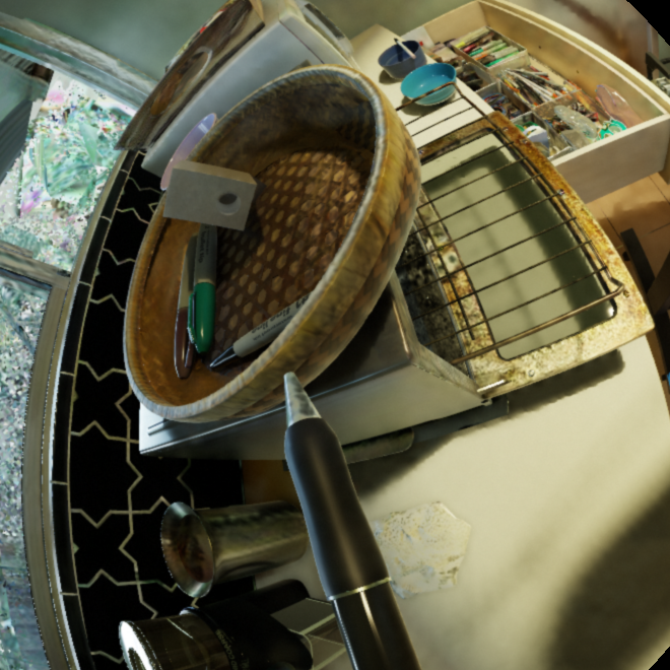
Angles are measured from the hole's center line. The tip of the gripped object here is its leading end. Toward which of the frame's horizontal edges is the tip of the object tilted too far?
Toward the top edge
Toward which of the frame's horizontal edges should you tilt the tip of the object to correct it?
Toward the bottom edge
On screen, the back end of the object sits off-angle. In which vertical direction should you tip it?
Up
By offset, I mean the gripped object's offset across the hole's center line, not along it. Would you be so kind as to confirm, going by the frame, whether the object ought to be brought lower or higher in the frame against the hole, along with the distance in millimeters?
Higher, 4.7 mm
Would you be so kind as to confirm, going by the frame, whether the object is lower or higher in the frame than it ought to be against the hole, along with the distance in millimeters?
Lower, 4.7 mm
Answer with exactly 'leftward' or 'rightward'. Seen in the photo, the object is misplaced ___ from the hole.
rightward
